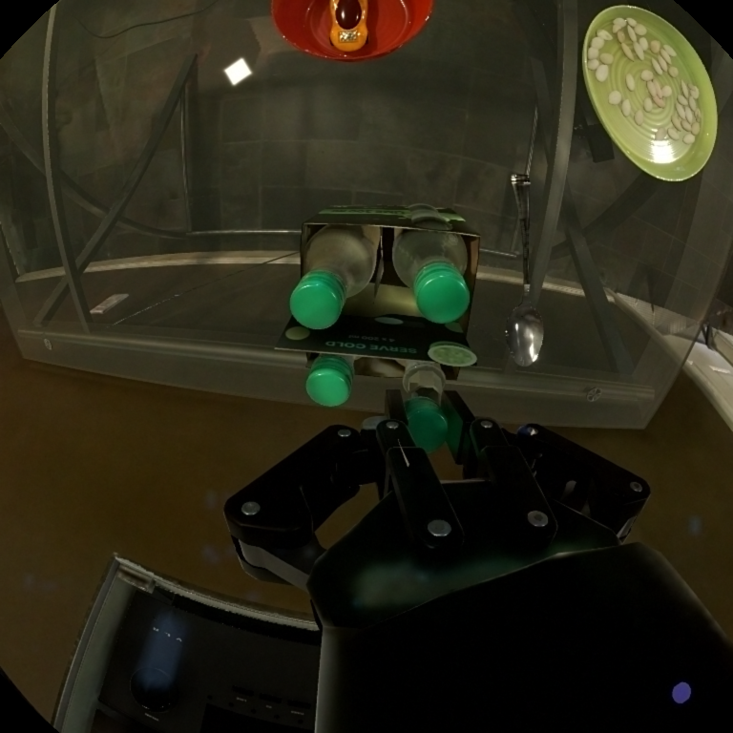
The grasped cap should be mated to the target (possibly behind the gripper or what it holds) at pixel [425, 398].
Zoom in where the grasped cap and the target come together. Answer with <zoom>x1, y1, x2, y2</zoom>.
<zoom>360, 360, 480, 480</zoom>
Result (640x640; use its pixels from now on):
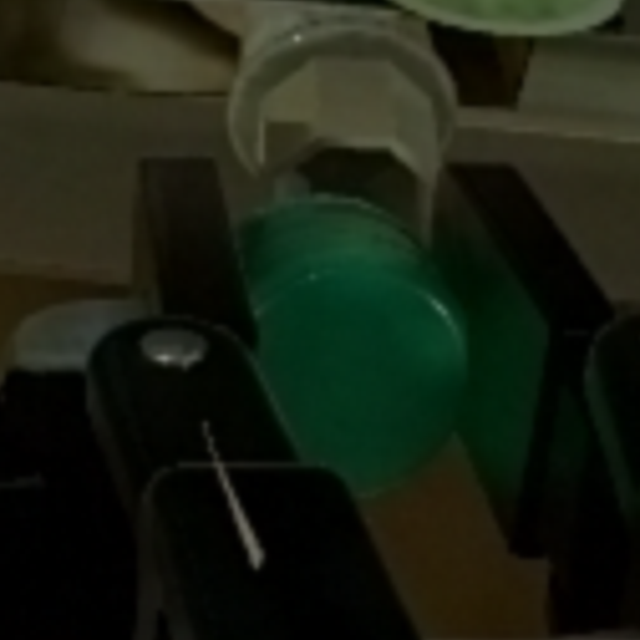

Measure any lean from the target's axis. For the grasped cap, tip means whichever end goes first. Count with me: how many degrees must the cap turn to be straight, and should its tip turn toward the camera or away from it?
20.8 degrees, toward the camera.

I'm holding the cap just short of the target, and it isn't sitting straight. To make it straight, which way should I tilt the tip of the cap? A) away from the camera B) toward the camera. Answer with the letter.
B

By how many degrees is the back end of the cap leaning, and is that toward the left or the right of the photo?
8.9°, toward the right.
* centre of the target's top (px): (349, 207)
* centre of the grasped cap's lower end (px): (312, 313)
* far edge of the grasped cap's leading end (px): (326, 426)
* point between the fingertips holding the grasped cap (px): (321, 248)
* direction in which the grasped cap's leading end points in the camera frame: [-0.02, -0.24, 0.97]
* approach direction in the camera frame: [0.09, -0.58, 0.81]

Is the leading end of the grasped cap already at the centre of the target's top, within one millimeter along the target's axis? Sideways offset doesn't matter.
no
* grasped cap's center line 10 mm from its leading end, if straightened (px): (315, 387)
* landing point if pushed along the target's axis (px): (307, 209)
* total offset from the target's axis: 4.5 mm
